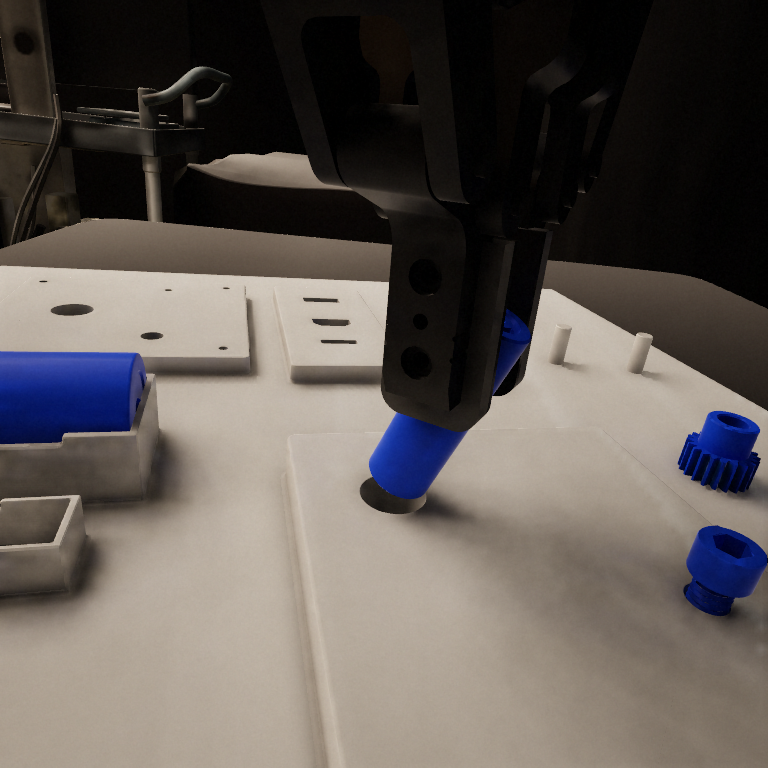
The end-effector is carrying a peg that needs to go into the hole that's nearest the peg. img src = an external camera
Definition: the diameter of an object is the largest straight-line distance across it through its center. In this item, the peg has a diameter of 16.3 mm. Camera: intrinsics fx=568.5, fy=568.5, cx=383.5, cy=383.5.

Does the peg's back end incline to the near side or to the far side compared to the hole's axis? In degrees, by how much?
Near side, 9°
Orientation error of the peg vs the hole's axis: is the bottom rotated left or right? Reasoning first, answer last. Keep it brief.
Bottom at [397, 474]
10 mm back along its center line: [415, 447]
If it were straight, that would be at [402, 439]
The difference has a component of 13.6 px right
At about 4.14 px/mm, that's 13.6 / 4.14 = 3.3 mm
Its back end leans asin(3.3 / 10) = 19° that way, so its bottom points left
Answer: Left
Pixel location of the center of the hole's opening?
[393, 492]
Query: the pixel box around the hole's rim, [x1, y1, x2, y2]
[360, 474, 425, 513]
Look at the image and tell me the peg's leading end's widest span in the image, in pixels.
65 px
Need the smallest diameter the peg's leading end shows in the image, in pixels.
41 px
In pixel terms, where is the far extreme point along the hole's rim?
[395, 474]
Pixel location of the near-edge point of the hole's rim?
[390, 513]
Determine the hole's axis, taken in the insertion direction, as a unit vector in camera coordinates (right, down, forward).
[-0.10, 0.91, 0.41]
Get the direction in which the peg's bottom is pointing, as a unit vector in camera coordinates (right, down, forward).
[-0.41, 0.75, 0.53]
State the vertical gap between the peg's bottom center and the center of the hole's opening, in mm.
5.7 mm
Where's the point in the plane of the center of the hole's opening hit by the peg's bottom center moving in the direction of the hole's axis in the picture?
[395, 493]
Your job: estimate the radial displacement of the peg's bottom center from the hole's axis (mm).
0.6 mm
